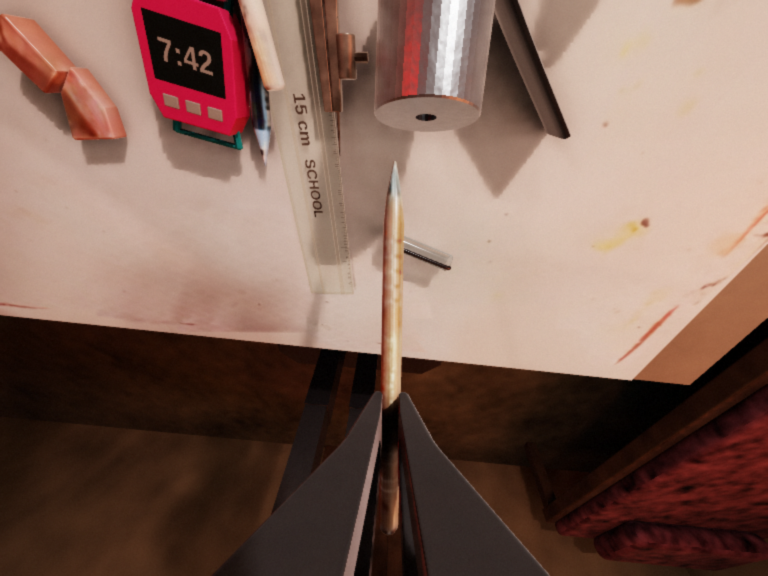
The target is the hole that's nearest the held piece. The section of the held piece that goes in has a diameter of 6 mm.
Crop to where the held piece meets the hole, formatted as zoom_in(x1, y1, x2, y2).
zoom_in(290, 70, 460, 240)
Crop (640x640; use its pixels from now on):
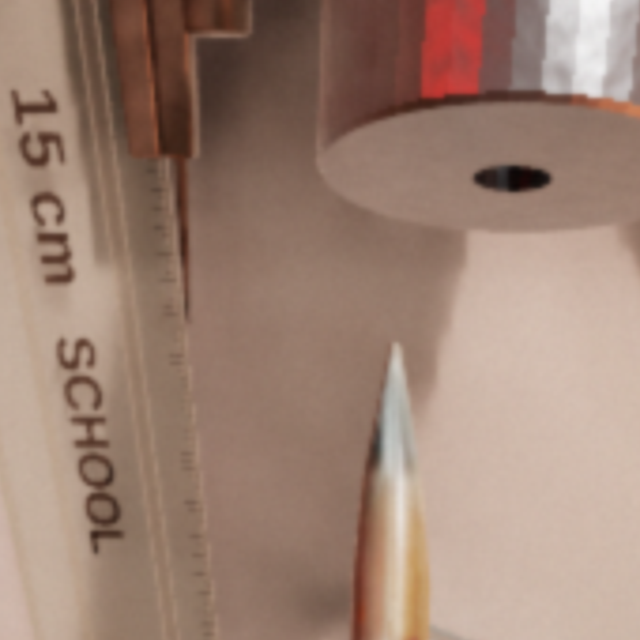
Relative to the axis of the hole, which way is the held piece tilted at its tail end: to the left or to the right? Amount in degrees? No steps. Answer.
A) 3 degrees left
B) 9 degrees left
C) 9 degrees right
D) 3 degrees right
D
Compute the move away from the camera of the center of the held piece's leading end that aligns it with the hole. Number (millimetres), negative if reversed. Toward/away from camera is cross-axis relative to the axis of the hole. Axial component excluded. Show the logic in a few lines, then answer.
Leading end at [394, 344], hole at [512, 179]
Gap along the axis ≈ 15.1 mm
Pushed straight in, it lands at [404, 158]
Its miss has a component of 17.3 px nearer to the camera
Scale that way ≈ 3.74 px/mm
Offset = 17.3 / 3.74 = 4.6 mm
Final answer: 4.6
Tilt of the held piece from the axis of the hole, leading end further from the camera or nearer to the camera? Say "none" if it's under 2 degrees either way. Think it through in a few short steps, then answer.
If it were straight, the held piece would be seen about 81° from end-on
It's seen about 69° from end-on
Its tail end leans 81 - 69 = 12° nearer to the camera, so its leading end points further from the camera
Final answer: Further
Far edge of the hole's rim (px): [509, 191]
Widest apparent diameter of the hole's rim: 79 px
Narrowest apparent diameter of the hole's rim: 26 px
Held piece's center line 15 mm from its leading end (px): [391, 510]
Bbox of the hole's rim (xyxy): [473, 165, 551, 191]
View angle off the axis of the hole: 74 degrees
